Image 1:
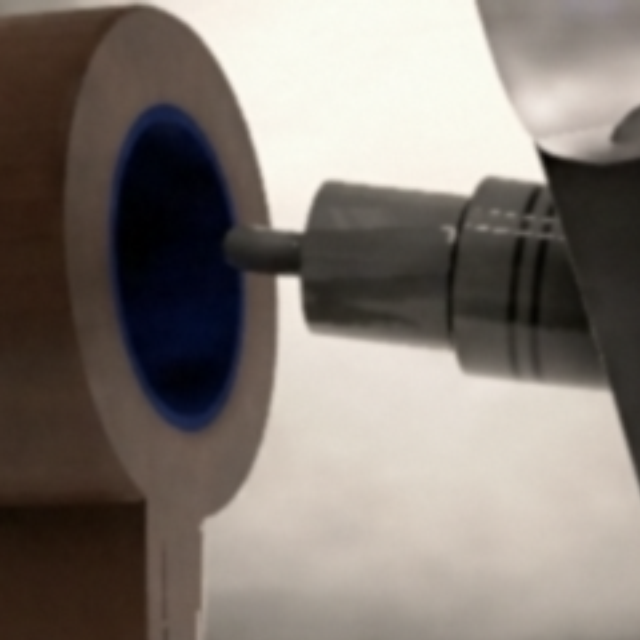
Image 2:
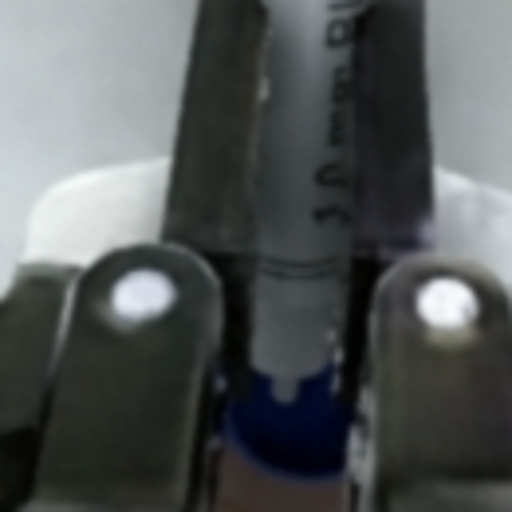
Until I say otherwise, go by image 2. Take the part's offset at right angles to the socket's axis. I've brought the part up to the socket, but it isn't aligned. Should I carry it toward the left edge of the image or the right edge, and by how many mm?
The right edge, 3.0 mm
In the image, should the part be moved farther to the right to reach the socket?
Yes
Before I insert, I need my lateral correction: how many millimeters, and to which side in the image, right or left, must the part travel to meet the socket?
3.0 mm, right
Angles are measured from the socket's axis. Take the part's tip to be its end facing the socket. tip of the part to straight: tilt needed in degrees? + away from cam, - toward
+11°
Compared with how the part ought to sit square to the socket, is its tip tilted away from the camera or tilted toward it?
Toward it
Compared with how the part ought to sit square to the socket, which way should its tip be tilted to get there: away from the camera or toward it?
Away from the camera
